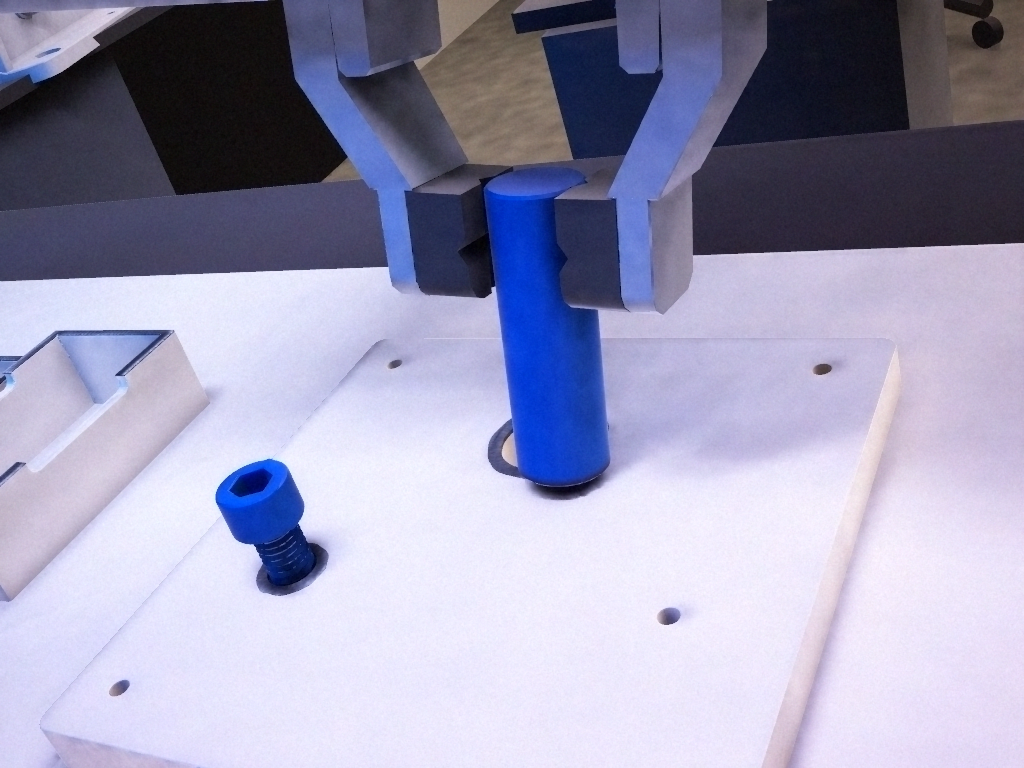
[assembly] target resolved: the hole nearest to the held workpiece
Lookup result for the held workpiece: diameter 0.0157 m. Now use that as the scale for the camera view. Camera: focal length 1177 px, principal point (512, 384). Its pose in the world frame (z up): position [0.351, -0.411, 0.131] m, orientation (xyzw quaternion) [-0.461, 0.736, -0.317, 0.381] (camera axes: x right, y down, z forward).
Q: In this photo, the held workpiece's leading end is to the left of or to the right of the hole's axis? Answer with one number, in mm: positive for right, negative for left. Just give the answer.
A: +2

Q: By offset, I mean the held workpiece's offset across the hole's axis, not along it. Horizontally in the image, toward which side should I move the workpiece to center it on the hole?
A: The left.

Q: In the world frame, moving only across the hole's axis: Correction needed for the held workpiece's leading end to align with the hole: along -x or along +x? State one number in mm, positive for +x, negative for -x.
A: +12

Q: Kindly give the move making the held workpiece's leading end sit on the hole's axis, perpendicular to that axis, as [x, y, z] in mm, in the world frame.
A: [11.8, -0.3, 0.0]

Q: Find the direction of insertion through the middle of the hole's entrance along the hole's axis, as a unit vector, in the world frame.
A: [0.00, 0.00, -1.00]

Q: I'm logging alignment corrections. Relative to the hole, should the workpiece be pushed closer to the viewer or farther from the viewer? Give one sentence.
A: It should be pushed farther from the viewer.

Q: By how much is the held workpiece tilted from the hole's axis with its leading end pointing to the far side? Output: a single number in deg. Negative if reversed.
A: -4.8

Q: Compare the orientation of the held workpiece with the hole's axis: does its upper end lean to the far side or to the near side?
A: Far side

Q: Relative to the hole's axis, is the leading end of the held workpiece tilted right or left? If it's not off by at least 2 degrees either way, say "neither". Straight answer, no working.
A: Left

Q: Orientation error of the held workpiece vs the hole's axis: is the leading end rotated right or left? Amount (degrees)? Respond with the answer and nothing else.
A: Left, 10.0 degrees
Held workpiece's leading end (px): (564, 464)
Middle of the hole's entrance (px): (547, 438)
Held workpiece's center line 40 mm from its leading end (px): (540, 239)
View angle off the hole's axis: 56.3 degrees
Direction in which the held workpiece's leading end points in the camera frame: [0.11, 0.90, 0.43]
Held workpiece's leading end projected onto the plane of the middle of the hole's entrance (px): (566, 472)
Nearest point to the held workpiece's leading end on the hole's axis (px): (544, 430)
